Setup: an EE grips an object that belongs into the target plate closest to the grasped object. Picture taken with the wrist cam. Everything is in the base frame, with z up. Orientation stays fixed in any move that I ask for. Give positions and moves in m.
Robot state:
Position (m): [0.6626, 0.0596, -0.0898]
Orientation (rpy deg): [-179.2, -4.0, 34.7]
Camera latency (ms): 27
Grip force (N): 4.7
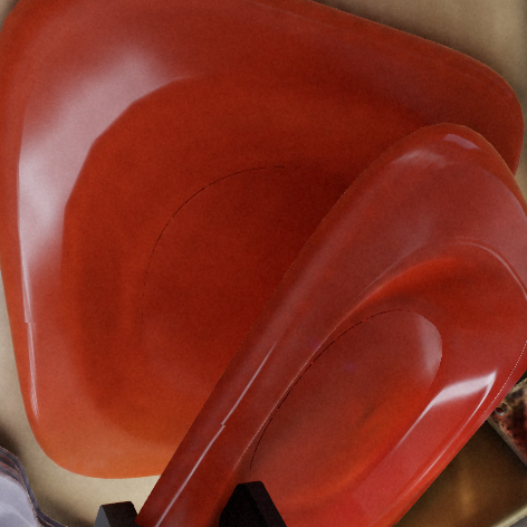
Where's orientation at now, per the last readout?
[-179.2, -4.0, 34.7]
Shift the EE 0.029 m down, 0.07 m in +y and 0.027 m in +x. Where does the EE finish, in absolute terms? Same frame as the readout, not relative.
[0.6896, 0.1296, -0.1188]
